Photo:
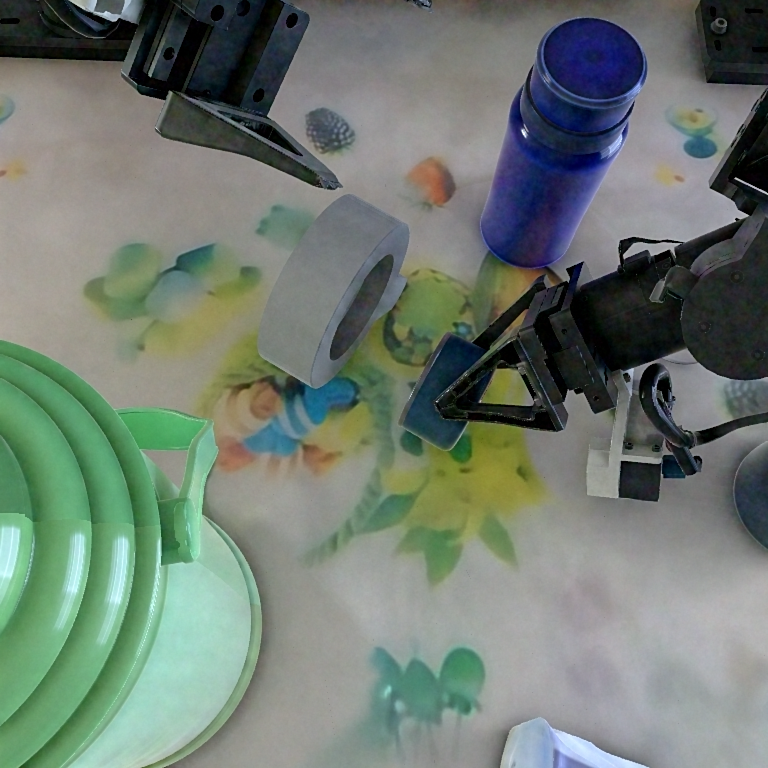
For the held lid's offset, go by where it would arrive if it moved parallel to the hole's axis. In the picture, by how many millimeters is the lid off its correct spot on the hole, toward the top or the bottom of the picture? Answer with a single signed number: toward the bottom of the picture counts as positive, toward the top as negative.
+19 mm
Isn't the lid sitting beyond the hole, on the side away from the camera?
Yes
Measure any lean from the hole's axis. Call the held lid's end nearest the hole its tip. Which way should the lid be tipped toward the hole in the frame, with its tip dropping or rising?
rising
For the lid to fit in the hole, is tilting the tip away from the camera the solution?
Yes
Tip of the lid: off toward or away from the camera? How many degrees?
Toward, 3°
